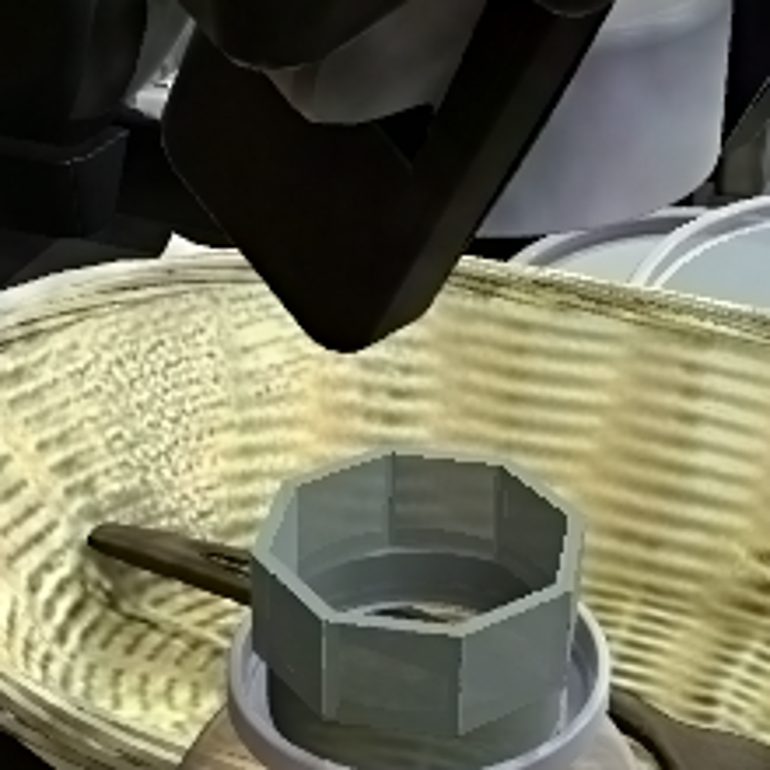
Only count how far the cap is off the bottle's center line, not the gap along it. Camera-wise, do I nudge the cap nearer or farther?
farther
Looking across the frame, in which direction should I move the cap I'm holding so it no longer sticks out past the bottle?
To the left.
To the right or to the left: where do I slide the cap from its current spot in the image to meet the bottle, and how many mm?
To the left, 4 mm
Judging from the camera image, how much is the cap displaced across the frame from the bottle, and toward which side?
4 mm toward the right
